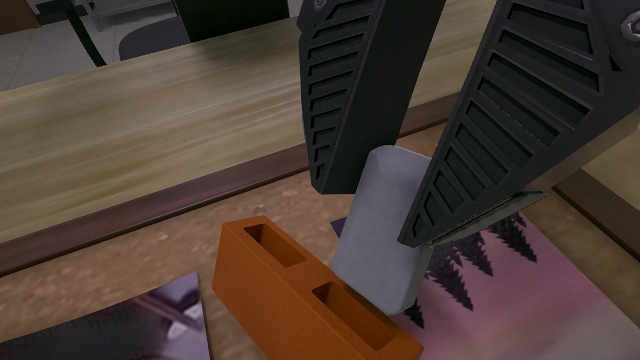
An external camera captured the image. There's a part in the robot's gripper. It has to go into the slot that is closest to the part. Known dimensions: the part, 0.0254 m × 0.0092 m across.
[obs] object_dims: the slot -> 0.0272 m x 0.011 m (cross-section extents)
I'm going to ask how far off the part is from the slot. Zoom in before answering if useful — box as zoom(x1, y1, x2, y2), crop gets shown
zoom(220, 30, 550, 360)
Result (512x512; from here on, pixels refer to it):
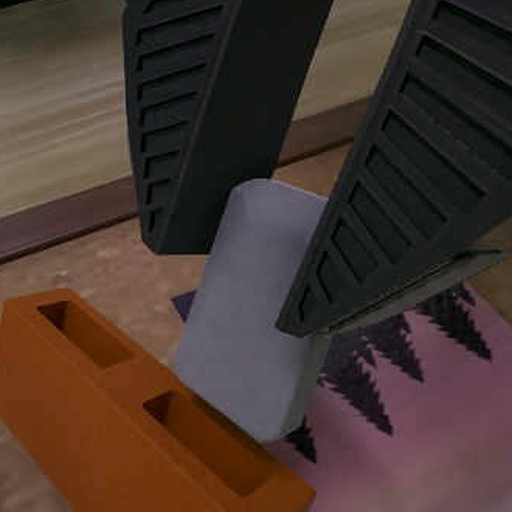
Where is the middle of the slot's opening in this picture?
(204, 437)
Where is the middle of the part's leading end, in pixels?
(229, 404)
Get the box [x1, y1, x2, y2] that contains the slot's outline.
[139, 388, 276, 500]
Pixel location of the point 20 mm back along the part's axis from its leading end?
(261, 310)
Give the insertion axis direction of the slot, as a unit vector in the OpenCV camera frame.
[-0.25, 0.91, 0.34]
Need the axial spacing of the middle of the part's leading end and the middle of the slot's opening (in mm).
9.2
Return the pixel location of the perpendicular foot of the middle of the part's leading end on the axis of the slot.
(218, 400)
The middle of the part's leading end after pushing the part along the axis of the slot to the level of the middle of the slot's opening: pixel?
(215, 441)
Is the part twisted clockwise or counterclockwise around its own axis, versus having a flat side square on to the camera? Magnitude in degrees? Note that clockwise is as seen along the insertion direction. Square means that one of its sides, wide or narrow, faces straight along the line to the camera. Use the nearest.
28° clockwise
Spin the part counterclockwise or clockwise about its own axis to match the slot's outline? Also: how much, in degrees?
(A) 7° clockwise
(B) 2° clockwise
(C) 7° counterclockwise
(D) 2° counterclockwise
D
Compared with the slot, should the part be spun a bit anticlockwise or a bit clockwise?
anticlockwise
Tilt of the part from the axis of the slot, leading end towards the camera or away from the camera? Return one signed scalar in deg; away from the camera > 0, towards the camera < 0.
-6
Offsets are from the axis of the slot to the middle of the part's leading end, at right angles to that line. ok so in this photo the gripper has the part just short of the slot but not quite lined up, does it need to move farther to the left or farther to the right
farther to the left
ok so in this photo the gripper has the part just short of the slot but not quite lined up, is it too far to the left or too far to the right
too far to the right
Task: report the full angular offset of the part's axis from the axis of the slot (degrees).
6
